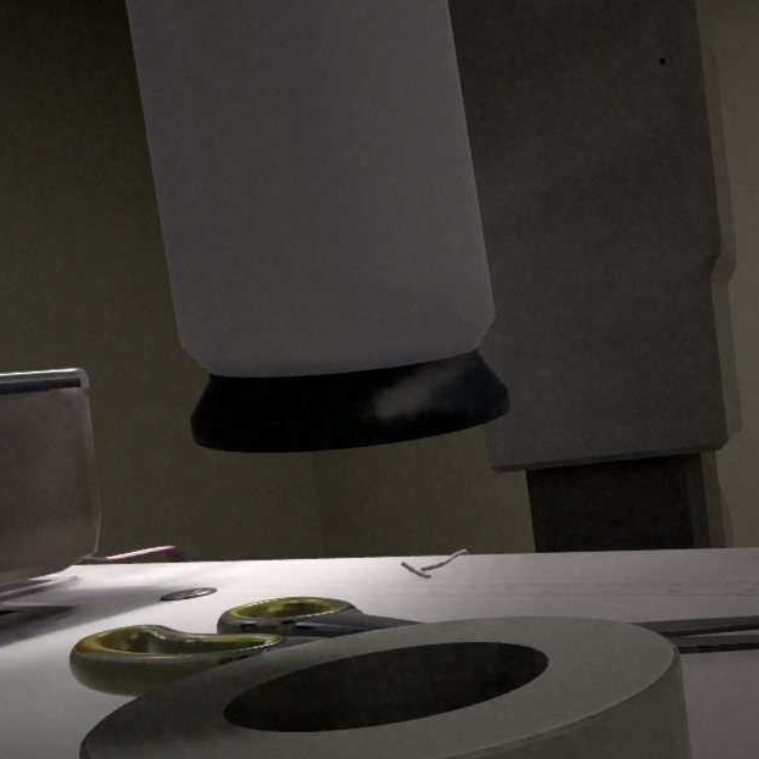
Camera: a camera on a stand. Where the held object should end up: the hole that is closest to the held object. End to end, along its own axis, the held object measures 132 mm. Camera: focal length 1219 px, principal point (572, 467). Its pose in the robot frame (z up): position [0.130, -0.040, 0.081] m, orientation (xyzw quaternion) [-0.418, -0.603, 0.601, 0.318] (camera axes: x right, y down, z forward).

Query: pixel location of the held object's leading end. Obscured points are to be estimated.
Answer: (355, 420)

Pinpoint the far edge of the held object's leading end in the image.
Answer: (352, 398)

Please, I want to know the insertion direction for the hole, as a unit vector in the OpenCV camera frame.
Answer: [0.12, 0.99, 0.08]

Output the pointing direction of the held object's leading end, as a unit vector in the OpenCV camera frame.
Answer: [0.07, 0.98, 0.21]

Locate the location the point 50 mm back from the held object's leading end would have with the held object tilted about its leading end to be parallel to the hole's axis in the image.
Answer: (306, 56)

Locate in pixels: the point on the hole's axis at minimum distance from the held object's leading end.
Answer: (354, 420)

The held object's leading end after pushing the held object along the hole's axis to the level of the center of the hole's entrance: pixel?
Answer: (390, 681)

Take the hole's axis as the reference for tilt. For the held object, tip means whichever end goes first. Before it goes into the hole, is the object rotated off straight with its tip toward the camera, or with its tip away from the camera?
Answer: It's rotated with its tip away from the camera.

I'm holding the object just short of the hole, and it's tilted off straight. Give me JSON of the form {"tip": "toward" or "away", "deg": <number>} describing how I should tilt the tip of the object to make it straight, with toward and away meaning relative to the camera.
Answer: {"tip": "toward", "deg": 8}

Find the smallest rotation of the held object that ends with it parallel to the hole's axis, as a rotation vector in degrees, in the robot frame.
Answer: [6, -6, 0]

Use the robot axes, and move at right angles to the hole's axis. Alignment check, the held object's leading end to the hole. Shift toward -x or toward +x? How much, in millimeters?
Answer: 0 mm

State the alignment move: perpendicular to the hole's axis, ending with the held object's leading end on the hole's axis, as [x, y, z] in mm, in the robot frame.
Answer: [0.4, 0.1, 0.0]

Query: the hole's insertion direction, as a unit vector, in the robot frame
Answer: [0.00, 0.00, -1.00]

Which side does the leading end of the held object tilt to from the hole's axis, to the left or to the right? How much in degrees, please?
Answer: Left, 1°

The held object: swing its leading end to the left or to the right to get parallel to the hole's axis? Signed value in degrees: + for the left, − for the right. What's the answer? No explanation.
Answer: -1
